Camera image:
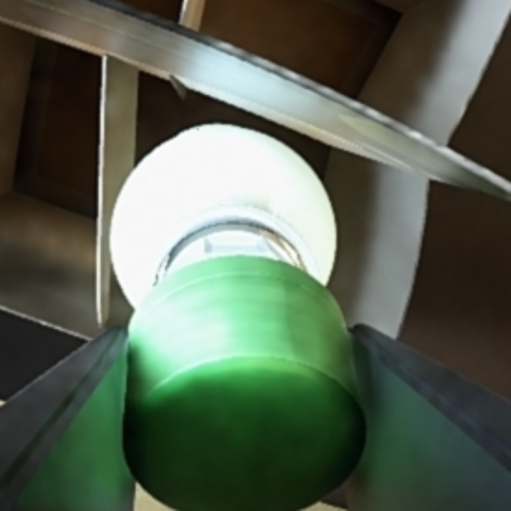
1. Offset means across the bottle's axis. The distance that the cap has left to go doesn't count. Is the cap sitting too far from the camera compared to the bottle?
Yes
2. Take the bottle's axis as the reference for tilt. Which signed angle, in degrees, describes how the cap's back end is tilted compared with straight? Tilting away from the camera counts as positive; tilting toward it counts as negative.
+21.6°
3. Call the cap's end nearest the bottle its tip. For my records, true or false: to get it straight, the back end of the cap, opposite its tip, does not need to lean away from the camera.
True
